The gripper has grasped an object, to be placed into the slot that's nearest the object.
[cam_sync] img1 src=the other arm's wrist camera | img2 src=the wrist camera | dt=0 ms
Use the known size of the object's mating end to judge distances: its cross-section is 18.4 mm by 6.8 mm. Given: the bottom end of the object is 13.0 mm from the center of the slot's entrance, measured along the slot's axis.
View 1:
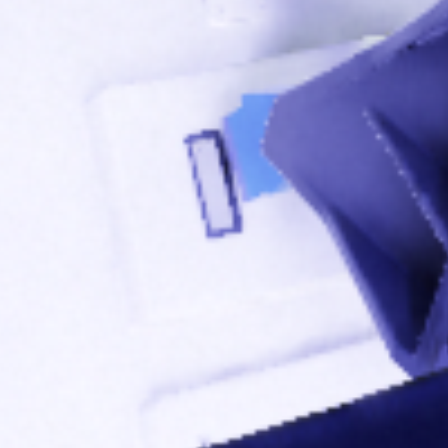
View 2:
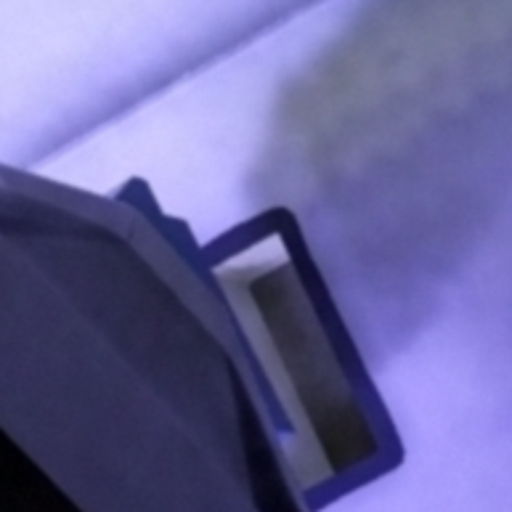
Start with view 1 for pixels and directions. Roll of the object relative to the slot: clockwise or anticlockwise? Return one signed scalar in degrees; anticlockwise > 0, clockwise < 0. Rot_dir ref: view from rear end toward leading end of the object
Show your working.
Across its leading end, its midline runs from [231, 115] to [254, 201]
Matched to the slot, that would run from [233, 115] to [253, 201]
So it's rolled about 3° anticlockwise
=> 3

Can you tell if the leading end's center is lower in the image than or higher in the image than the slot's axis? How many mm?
1.2 mm higher

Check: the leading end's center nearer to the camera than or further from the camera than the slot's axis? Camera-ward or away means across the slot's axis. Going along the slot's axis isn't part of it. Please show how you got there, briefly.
View 1: leading end at [243, 158], slot at [214, 183]
View 2: leading end at [203, 347], slot at [287, 360]
Let g be the gap along the axis, d the offset away from view 1's camera, and s the offset downward in view 1
s ≈ -1.2 mm
In view 1 it looks 7.7 mm out along the axis: 0.66 g + 0.75 d = 7.7
In view 2 it looks 6.3 mm out along the axis: 0.36 g - 0.59 d - 0.73 s = 6.3
Solving: g = 13.1 mm, d = -1.2 mm
=> nearer

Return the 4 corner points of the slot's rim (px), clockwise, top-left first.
[190, 141], [216, 136], [236, 224], [211, 230]

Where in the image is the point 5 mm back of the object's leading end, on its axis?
[257, 149]

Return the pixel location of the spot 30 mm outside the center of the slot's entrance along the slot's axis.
[297, 131]

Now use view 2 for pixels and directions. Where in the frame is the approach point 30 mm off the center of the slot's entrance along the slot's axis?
[131, 333]

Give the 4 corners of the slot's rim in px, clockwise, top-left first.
[196, 272], [277, 227], [381, 450], [297, 493]

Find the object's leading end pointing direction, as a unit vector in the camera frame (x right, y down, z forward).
[0.45, 0.08, 0.89]

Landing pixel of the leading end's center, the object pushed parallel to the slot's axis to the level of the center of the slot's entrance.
[267, 358]

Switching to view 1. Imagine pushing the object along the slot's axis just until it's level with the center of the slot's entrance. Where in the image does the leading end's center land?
[208, 180]

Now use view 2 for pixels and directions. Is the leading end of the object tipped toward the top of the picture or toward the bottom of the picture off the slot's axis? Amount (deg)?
0°
